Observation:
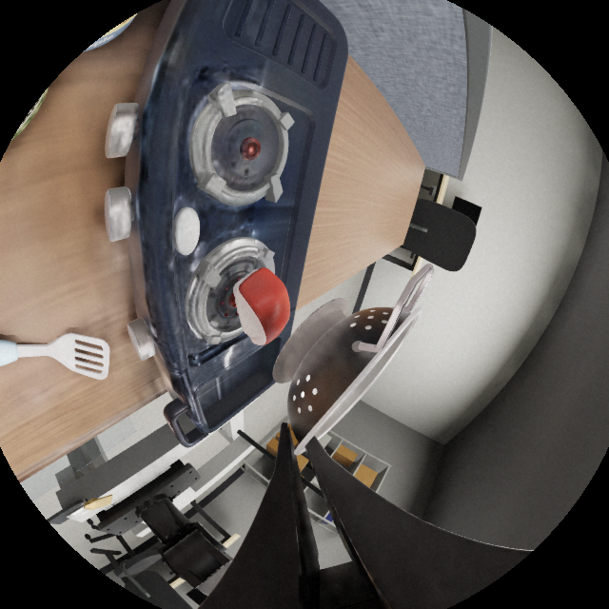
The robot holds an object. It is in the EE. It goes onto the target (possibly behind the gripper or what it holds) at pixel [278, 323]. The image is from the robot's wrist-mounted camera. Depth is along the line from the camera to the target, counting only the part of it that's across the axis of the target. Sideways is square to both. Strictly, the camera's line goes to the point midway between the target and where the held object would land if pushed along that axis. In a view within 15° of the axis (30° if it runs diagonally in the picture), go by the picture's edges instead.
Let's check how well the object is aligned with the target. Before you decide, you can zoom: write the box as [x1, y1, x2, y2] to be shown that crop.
[230, 250, 420, 440]
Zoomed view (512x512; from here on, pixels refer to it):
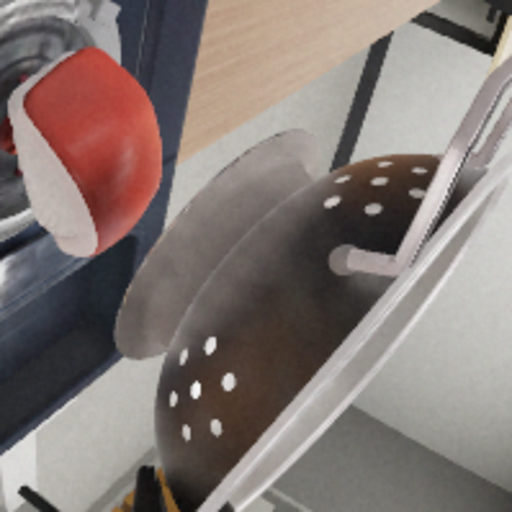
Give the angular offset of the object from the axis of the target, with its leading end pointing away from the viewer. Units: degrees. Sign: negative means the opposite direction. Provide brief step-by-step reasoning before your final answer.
If it were straight, the object would be seen about 72° from end-on
It's seen about 70° from end-on
Its tail end leans 72 - 70 = 2° toward the viewer, so its leading end points away from the viewer
=> 2
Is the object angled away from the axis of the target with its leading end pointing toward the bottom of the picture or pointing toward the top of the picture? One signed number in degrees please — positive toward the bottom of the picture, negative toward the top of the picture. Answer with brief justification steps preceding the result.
Leading end at (223, 249)
30 mm back along its center line: (333, 343)
If it were straight, that would be at (348, 322)
The difference has a component of 25.1 px toward the bottom of the picture
At about 5.13 px/mm, that's 25.1 / 5.13 = 4.9 mm
Its tail end leans asin(4.9 / 30) = 9° that way, so its leading end points toward the top of the picture
=> -9
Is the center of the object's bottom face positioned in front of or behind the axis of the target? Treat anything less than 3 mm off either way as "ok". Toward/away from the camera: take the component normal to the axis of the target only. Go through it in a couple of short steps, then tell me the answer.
Leading end at (223, 249), target at (129, 197)
Gap along the axis ≈ 29.6 mm
Pushed straight on, it lands at (117, 185)
Its miss has a component of 16.5 px toward the viewer
Scale that way ≈ 2.06 px/mm
Offset = 16.5 / 2.06 = 8.0 mm
=> In front
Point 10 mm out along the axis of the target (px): (162, 217)
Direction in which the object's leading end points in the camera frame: [-0.70, -0.55, 0.46]
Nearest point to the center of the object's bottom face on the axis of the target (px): (231, 259)
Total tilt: 10 degrees
